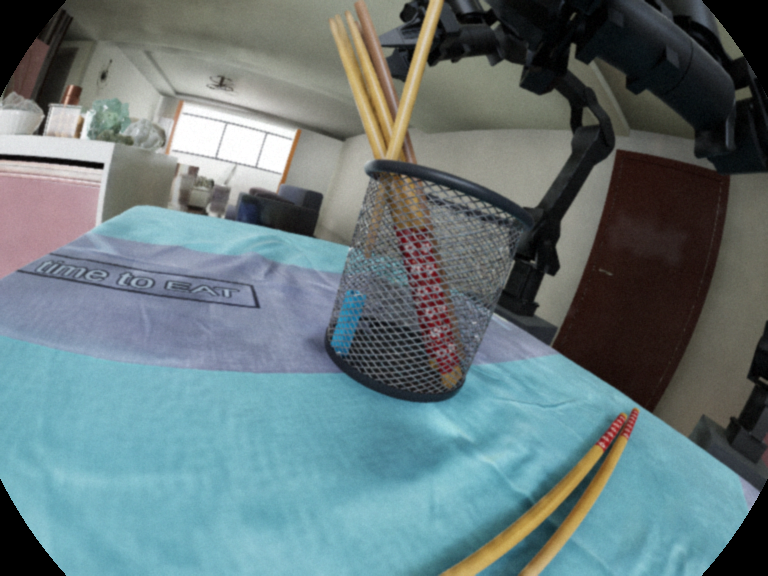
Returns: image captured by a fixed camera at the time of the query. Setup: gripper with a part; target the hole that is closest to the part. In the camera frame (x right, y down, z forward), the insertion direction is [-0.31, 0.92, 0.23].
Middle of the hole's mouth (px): x=356, y=293
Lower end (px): x=366, y=258
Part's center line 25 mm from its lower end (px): x=379, y=207
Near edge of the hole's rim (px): x=356, y=295
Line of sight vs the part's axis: 82°
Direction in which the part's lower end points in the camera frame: [-0.25, 0.94, 0.22]
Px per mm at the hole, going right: 2.0
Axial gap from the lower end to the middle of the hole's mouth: 18.1 mm
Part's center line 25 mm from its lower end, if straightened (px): x=382, y=208
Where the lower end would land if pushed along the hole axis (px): x=355, y=293
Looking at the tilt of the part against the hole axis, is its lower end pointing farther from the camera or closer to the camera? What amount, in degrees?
1° closer
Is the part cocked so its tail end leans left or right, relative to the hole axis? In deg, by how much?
4° left
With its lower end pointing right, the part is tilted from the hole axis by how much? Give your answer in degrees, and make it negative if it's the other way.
+4
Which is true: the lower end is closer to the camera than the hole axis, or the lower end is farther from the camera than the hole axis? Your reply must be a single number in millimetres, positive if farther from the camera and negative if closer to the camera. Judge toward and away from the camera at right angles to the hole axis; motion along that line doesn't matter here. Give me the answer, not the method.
+0.1
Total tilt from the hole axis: 4°
